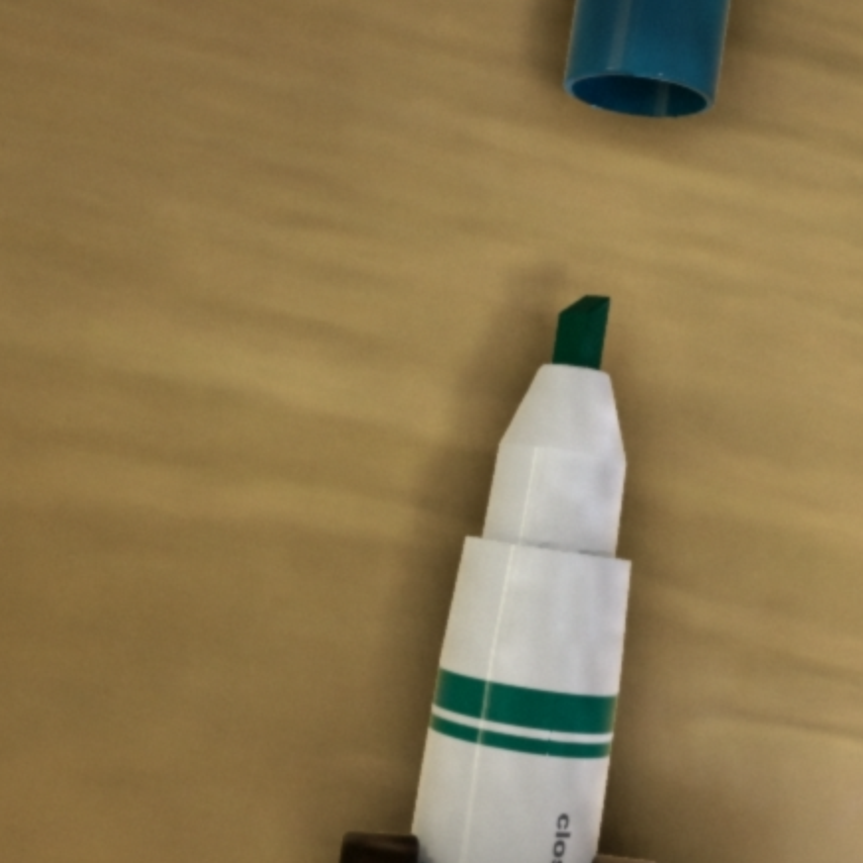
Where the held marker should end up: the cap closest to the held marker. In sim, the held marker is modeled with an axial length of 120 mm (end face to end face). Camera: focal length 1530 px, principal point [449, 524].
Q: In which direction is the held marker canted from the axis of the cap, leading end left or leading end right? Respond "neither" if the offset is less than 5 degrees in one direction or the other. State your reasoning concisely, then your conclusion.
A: Leading end at [591, 292]
50 mm back along its center line: [512, 815]
If it were straight, that would be at [515, 814]
The difference has a component of 3.0 px left
At about 10.58 px/mm, that's 3.0 / 10.58 = 0.3 mm
Its tail end leans asin(0.3 / 50) = 0° that way
Answer: neither
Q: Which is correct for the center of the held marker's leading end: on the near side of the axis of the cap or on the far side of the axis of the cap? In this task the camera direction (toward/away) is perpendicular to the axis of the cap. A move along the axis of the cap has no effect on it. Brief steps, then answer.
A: Leading end at [591, 292], cap at [638, 96]
Gap along the axis ≈ 19.5 mm
Pushed straight in, it lands at [621, 87]
Its miss has a component of 6.4 px to the near side
Scale that way ≈ 2.98 px/mm
Offset = 6.4 / 2.98 = 2.1 mm
Answer: near side
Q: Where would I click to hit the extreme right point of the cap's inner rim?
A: [706, 104]
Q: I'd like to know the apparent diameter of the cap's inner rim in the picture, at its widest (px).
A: 136 px
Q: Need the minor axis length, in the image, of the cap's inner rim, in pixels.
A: 38 px
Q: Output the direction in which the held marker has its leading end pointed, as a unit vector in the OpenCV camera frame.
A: [0.15, -0.99, 0.00]
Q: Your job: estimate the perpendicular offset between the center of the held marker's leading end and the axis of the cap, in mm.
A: 2.8 mm
